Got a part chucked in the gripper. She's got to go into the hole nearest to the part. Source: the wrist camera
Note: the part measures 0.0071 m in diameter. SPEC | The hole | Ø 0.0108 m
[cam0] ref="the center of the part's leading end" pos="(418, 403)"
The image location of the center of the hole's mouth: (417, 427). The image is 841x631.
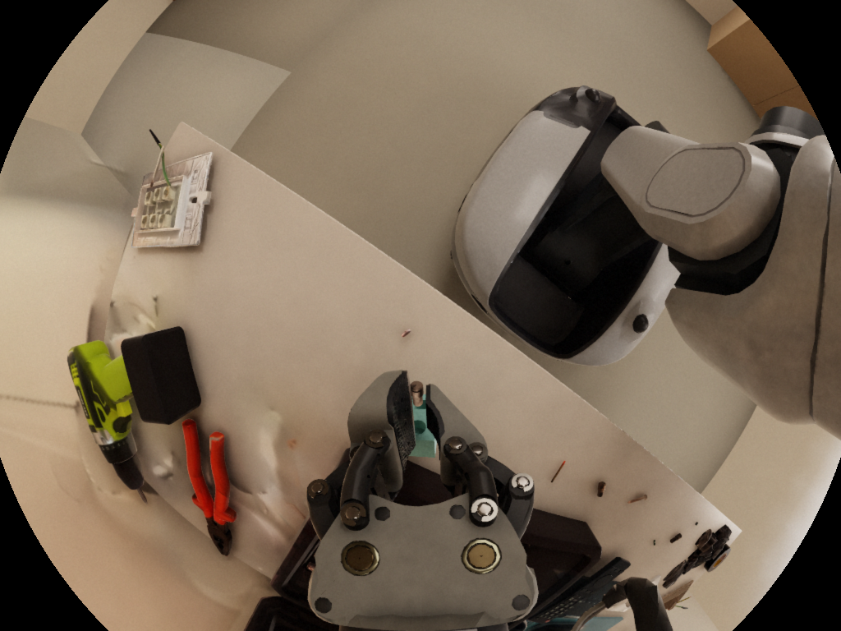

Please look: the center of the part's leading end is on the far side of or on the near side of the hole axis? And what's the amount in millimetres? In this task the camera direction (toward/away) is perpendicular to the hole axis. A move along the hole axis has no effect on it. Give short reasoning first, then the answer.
Leading end at (418, 403), hole at (417, 427)
Gap along the axis ≈ 21.3 mm
Pushed straight in, it lands at (420, 423)
Its miss has a component of 3.6 px to the far side
Scale that way ≈ 1.31 px/mm
Offset = 3.6 / 1.31 = 2.7 mm
Answer: Far side, 2.7 mm
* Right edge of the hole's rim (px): (426, 426)
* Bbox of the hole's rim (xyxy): [408, 420, 426, 434]
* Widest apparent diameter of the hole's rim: 17 px
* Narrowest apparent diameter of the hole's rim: 14 px
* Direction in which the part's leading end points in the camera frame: [0.05, 0.82, 0.57]
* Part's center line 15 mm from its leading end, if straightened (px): (416, 386)
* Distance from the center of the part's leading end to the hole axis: 3.5 mm
